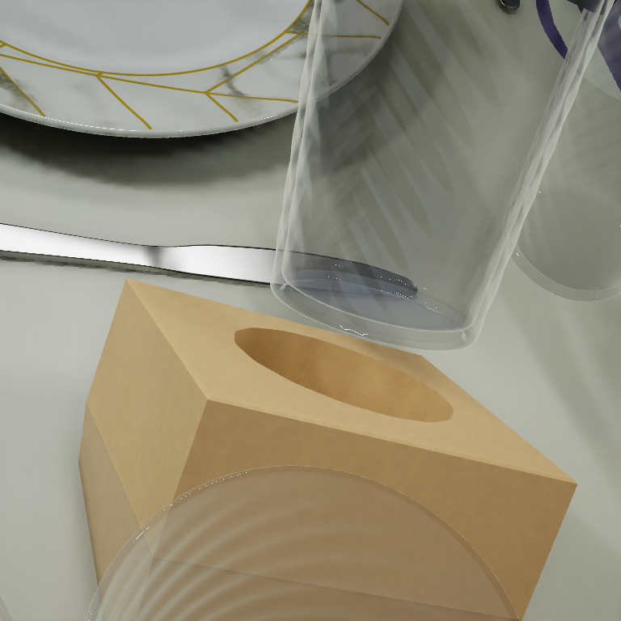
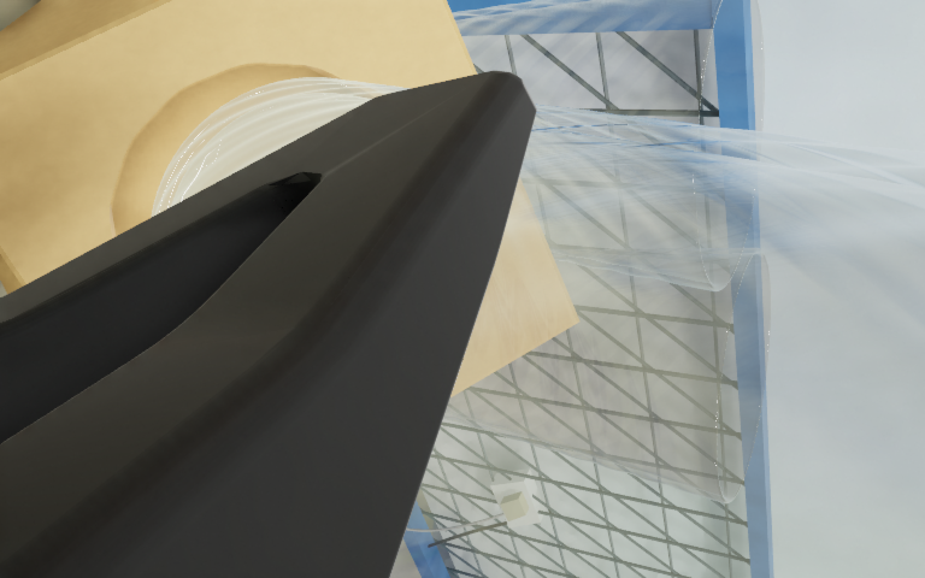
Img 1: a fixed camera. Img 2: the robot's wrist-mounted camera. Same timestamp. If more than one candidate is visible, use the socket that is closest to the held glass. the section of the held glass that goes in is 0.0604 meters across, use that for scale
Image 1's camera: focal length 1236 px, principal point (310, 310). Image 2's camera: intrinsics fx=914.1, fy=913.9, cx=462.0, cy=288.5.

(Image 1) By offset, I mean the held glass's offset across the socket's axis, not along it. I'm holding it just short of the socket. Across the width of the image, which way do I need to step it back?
To the left.
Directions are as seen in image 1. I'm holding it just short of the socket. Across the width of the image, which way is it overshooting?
To the right.
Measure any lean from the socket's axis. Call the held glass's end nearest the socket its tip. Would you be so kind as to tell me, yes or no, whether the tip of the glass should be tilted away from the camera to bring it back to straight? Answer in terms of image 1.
No
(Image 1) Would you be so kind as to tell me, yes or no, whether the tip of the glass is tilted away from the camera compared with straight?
Yes
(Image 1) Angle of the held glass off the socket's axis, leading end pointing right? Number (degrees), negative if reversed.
5
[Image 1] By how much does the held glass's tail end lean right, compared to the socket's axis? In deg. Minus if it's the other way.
-5
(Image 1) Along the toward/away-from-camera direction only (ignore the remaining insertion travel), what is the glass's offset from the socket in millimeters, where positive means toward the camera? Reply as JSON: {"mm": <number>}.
{"mm": 3.1}
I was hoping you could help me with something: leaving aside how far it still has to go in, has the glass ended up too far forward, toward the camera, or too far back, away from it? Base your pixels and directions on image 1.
forward
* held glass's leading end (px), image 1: (372, 313)
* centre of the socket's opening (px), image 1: (344, 372)
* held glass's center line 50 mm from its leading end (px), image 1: (422, 131)
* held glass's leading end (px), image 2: (312, 235)
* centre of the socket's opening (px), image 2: (280, 225)
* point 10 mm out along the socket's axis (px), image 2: (288, 235)
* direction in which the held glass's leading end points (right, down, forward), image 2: [-0.40, -0.33, 0.86]
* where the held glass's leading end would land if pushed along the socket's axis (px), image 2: (295, 216)
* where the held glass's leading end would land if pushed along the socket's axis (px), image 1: (349, 377)
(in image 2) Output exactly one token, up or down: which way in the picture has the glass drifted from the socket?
up
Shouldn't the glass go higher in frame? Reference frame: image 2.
No
